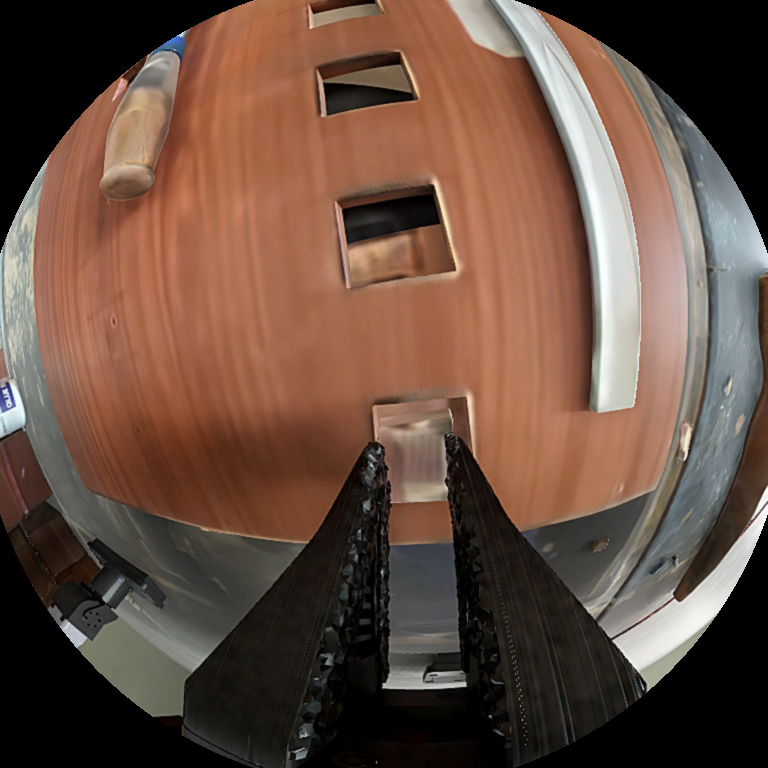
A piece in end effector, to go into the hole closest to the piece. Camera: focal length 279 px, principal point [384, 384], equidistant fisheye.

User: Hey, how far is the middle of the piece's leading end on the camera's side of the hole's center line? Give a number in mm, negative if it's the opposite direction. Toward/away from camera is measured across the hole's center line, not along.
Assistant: 1.0

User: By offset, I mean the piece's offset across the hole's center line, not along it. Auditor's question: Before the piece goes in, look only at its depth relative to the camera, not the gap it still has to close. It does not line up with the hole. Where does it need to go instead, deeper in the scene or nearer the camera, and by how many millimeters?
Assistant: Deeper in the scene, 1.0 mm

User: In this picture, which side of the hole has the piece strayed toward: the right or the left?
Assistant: It has strayed toward the left.

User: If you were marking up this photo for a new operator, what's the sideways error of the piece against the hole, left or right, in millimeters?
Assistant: Left, 2.1 mm

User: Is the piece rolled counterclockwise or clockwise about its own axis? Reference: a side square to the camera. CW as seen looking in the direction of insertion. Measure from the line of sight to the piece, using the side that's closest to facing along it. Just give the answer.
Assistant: Counterclockwise

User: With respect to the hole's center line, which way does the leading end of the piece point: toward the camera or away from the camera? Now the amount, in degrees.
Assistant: 8.4° toward

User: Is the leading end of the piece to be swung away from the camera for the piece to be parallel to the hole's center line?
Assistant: Yes
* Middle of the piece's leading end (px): [416, 454]
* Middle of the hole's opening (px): [422, 440]
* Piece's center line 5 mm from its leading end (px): [416, 464]
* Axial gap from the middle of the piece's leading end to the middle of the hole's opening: 11.5 mm
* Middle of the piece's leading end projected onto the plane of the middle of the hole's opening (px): [416, 438]
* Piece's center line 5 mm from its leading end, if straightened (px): [416, 463]
